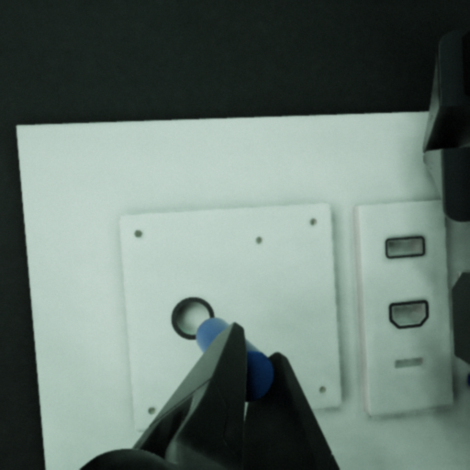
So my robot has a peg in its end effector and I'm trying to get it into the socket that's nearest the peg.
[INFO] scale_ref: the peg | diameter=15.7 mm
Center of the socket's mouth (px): (193, 318)
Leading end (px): (213, 335)
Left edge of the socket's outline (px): (176, 319)
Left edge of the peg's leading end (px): (195, 336)
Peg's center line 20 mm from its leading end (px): (226, 349)
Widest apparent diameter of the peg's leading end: 38 px
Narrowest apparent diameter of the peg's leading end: 34 px
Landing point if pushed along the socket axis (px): (209, 317)
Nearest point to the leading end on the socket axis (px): (193, 337)
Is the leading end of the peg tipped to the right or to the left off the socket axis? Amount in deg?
9.9 degrees left
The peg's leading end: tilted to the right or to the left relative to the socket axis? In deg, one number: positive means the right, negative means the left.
-9.9
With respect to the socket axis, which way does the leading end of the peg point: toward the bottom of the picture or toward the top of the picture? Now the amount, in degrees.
1.1 degrees down
